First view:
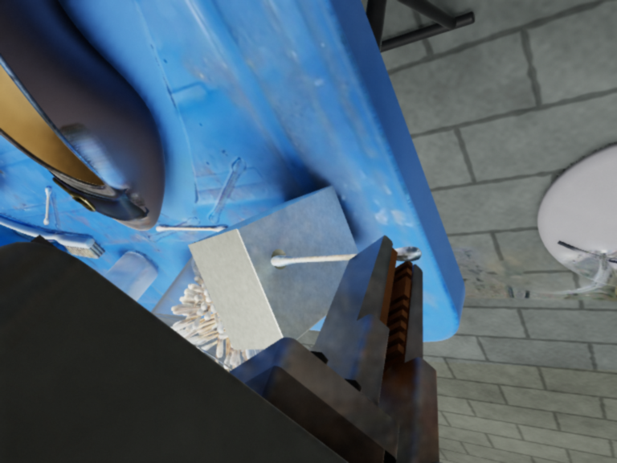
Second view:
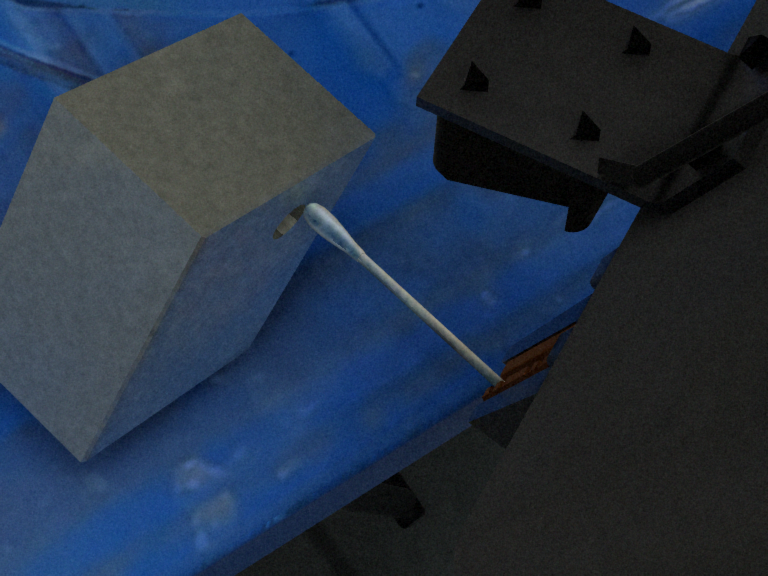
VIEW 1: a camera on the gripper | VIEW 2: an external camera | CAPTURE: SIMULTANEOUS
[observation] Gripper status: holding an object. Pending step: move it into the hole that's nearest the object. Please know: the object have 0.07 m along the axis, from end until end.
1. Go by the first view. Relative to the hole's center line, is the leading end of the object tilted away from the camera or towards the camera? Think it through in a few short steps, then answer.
If it were straight, the object would be seen about 42° from end-on
It's seen about 39° from end-on
Its back end leans 42 - 39 = 3° towards the camera, so its leading end points away from the camera
=> away

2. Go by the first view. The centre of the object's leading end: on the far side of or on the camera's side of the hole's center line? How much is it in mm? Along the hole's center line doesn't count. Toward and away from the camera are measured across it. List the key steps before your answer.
The first view: leading end at (272,261), hole at (279,259)
The second view: leading end at (306,207), hole at (288,222)
Let g be the gap along the axis, d the offset away from the first view's camera, and s the offset downward in the first view
s ≈ 0.2 mm
In the first view it looks -2.9 mm out along the axis: 0.68 g + 0.73 d = -2.9
In the second view it looks 0.6 mm out along the axis: 0.97 g + 0.12 d - 0.22 s = 0.6
Solving: g = 1.3 mm, d = -5.2 mm
=> camera's side, 5.2 mm

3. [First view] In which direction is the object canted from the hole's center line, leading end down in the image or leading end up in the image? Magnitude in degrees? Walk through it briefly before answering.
Leading end at (272,261)
50 mm back along its center line: (366,256)
If it were straight, that would be at (369,239)
The difference has a component of 16.2 px down in the image
At about 2.98 px/mm, that's 16.2 / 2.98 = 5.4 mm
Its back end leans asin(5.4 / 50) = 6° that way, so its leading end points up in the image
=> up, 6°
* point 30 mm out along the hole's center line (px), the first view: (331,247)
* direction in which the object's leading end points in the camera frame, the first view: [-0.69, 0.08, 0.72]
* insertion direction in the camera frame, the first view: [-0.71, 0.20, 0.68]
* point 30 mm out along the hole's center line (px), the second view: (401,326)
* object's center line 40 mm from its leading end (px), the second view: (456,343)
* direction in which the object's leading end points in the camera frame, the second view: [-0.70, -0.64, 0.31]
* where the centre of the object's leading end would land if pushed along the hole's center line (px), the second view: (302,202)
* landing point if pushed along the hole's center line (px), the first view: (270,261)

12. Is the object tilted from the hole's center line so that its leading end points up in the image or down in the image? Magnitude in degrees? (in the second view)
0°

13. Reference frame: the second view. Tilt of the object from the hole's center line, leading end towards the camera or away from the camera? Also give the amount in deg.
away, 7°

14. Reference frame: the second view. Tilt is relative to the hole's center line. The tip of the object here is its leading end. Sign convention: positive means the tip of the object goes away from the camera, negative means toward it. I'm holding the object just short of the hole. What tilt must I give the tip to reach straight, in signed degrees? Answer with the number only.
-7
